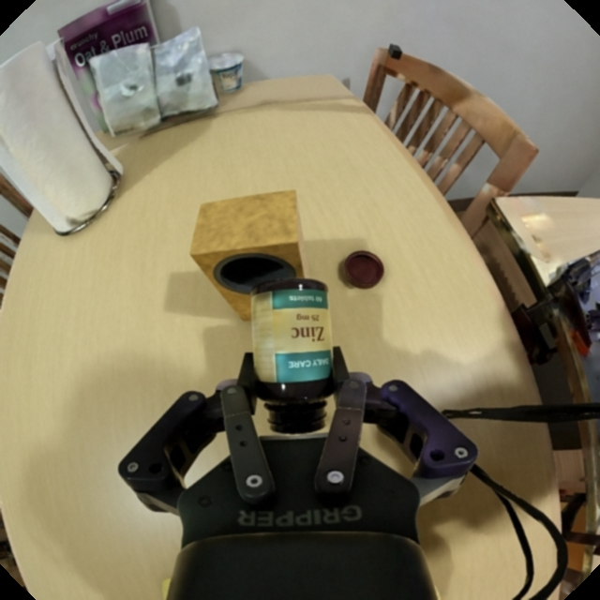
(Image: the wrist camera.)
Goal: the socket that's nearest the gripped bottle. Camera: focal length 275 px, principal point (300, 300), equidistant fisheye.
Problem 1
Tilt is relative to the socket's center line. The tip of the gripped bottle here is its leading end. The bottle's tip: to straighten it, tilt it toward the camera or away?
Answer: Away, by 15°.
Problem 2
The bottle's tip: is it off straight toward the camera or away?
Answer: Toward, by 15°.
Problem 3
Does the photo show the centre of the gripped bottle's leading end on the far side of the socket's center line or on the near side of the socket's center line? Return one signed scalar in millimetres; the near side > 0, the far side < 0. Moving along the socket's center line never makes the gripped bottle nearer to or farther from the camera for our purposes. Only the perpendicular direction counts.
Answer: +14.3
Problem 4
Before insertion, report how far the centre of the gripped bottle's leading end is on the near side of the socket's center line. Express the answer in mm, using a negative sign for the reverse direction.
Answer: +14.3
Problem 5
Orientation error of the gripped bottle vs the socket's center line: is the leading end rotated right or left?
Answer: Left
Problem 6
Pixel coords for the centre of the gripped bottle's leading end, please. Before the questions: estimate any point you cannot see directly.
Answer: (289, 286)
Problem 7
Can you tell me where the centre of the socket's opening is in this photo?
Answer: (254, 276)
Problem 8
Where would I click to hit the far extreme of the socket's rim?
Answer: (256, 292)
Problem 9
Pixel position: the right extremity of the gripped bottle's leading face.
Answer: (325, 284)
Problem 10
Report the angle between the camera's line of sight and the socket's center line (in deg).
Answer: 60°
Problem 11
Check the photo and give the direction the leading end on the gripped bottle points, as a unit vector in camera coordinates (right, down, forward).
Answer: [-0.06, -0.98, 0.16]
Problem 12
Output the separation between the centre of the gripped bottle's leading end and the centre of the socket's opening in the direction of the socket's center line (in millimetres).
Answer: 14.5 mm
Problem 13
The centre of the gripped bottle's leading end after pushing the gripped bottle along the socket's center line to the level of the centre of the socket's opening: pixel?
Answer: (288, 266)
